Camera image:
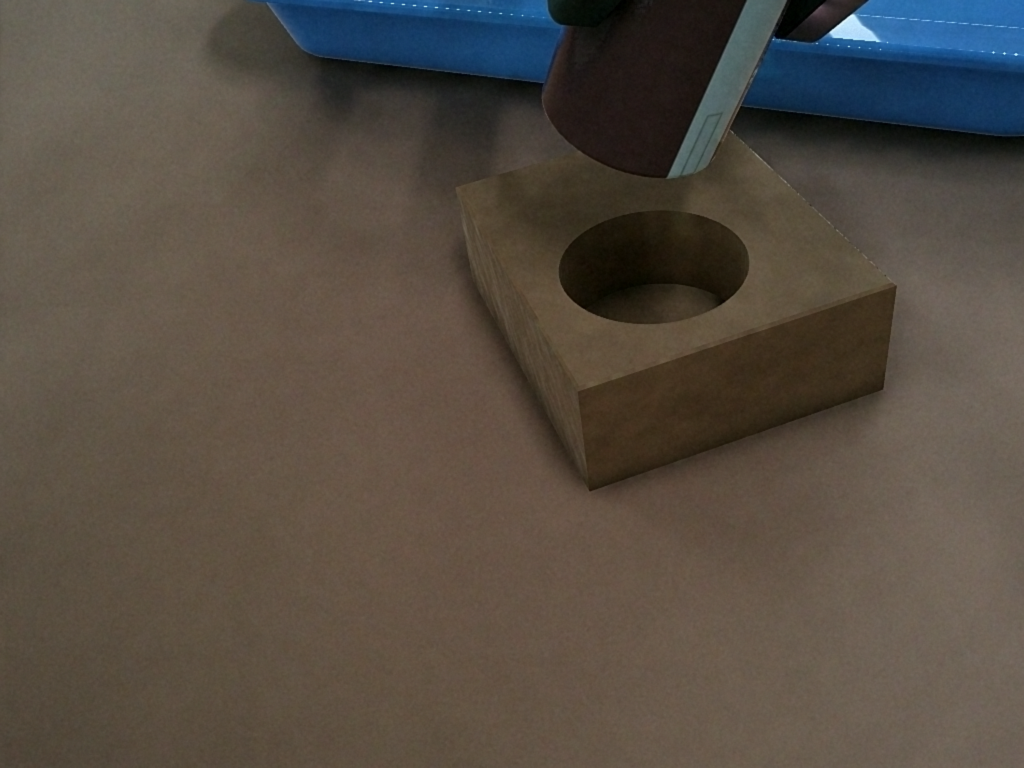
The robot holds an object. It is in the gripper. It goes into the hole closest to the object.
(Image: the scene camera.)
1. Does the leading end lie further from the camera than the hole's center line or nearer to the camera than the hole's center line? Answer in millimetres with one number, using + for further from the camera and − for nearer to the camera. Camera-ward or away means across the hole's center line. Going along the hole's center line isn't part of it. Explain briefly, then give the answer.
Leading end at (629, 121), hole at (652, 263)
Gap along the axis ≈ 26.4 mm
Pushed straight in, it lands at (637, 253)
Its miss has a component of 11.8 px further from the camera
Scale that way ≈ 3.34 px/mm
Offset = 11.8 / 3.34 = 3.5 mm
So: 3.5
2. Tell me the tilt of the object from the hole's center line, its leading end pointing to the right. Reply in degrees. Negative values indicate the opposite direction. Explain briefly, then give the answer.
Leading end at (629, 121)
20 mm back along its center line: (672, 12)
If it were straight, that would be at (621, 2)
The difference has a component of 50.3 px to the right
At about 6.73 px/mm, that's 50.3 / 6.73 = 7.5 mm
Its upper end leans asin(7.5 / 20) = 22° that way, so its leading end points to the left
So: -22
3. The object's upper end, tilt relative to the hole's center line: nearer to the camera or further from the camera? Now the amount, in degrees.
5° nearer
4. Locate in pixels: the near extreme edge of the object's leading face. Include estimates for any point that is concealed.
(628, 177)
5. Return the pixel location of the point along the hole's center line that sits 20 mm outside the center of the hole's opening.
(647, 165)
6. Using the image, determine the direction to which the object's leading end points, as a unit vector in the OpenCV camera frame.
[-0.25, 0.64, 0.73]
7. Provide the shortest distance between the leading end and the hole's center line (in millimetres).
4.3
